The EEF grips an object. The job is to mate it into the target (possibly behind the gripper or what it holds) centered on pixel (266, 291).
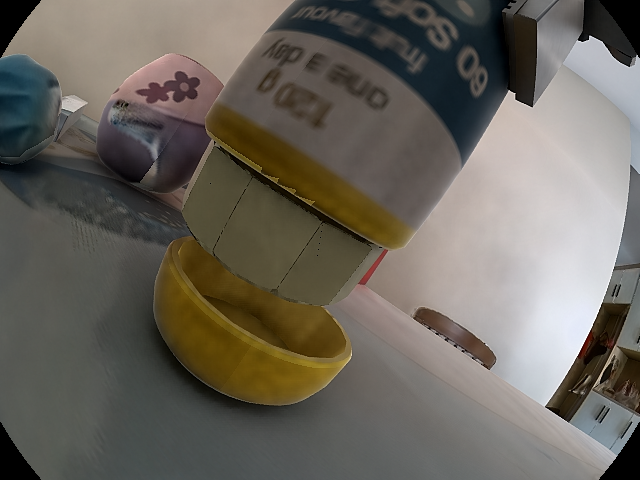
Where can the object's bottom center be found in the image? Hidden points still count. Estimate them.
x=267, y=241
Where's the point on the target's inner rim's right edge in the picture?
x=344, y=336
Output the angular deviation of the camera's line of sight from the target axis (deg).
72°
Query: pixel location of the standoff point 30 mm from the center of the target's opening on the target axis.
x=322, y=205
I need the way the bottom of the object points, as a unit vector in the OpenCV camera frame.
[-0.56, 0.79, 0.25]
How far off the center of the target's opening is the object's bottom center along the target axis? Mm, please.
12.6 mm
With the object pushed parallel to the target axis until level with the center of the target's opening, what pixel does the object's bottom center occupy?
x=245, y=277
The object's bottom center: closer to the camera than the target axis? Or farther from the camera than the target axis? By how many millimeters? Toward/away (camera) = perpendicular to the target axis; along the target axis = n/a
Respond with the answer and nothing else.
farther, 1.1 mm
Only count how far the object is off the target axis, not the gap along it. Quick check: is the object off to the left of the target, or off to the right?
It's off to the left.
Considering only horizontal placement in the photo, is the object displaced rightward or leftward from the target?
It's displaced leftward.
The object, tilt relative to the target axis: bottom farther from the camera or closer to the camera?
farther
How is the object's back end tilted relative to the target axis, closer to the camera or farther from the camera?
closer
